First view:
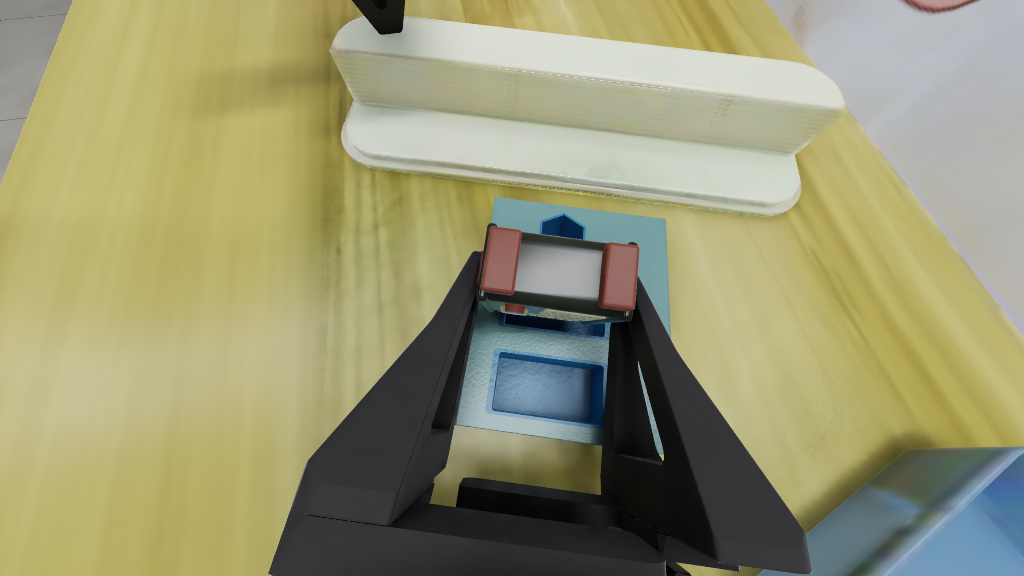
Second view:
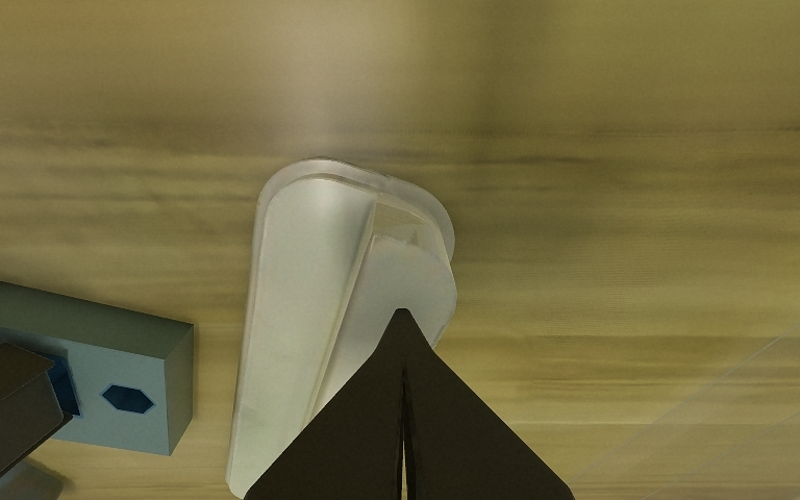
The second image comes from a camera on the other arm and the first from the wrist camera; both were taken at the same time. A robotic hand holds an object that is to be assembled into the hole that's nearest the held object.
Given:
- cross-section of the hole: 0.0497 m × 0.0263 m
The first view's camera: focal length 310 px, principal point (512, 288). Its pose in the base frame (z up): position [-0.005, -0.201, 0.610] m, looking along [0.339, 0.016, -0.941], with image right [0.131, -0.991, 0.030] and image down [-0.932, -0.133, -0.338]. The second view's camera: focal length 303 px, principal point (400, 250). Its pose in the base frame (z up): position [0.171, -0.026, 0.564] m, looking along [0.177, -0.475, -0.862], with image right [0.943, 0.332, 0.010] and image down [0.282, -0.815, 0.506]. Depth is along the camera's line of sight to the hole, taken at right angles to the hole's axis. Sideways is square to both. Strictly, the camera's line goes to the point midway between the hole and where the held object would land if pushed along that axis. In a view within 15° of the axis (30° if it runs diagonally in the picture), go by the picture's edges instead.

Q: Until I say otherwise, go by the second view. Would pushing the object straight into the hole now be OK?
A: Not yet. Tilt the object's rear end 9.6° toward the bottom of the picture and 7.1° nearer to the camera, pivoting on its leading end. Shift the object 1.5 mm toward the bottom of the picture and 9.8 mm further from the camera. Then slide it straight in.
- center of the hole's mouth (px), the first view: (556, 304)
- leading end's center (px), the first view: (539, 293)
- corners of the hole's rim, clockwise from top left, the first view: (510, 274), (606, 287), (604, 337), (503, 323)
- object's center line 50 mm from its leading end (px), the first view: (554, 275)
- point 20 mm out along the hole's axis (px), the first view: (563, 291)
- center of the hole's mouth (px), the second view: (44, 385)
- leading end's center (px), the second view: (45, 380)
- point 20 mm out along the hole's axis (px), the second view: (1, 423)
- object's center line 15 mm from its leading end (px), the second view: (6, 406)
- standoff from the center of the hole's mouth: 2.4 mm
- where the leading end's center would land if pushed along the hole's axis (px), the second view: (49, 376)
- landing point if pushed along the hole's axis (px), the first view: (539, 294)

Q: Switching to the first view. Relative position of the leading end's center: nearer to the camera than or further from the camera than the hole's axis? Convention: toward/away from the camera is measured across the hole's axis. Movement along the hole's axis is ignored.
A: further
